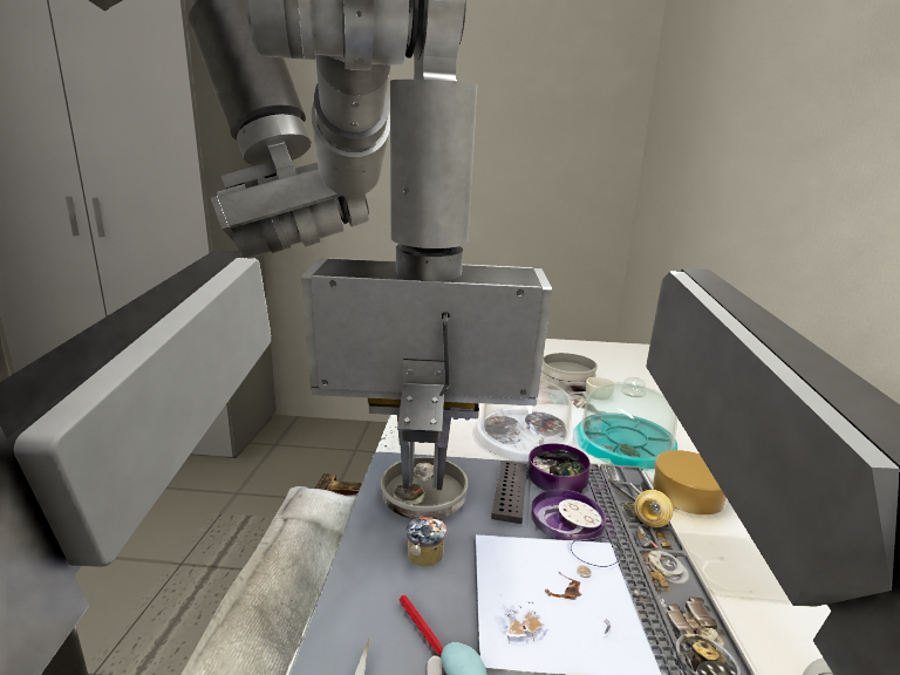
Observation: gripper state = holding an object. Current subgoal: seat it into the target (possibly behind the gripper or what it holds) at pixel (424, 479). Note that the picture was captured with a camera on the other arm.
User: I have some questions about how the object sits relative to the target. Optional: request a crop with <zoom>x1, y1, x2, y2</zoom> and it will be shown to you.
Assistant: <zoom>300, 400, 470, 570</zoom>
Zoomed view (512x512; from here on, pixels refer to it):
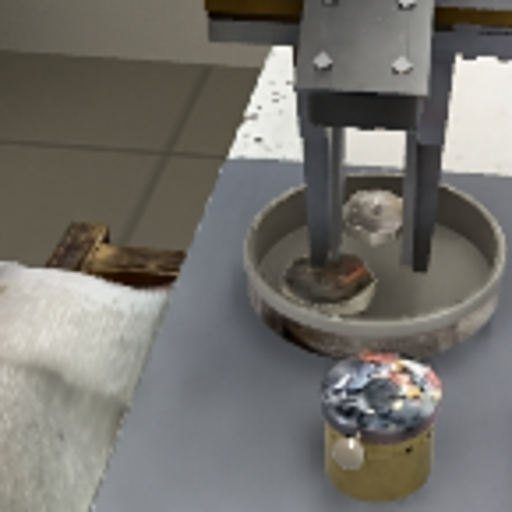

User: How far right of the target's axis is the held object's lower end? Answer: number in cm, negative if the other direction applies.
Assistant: -0.04
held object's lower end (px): (374, 223)
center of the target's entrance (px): (375, 241)
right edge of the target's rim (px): (497, 242)
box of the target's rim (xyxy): [253, 175, 497, 317]
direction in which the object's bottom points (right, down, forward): [-0.04, 0.91, 0.40]
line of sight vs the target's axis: 56°
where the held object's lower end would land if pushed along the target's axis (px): (374, 239)
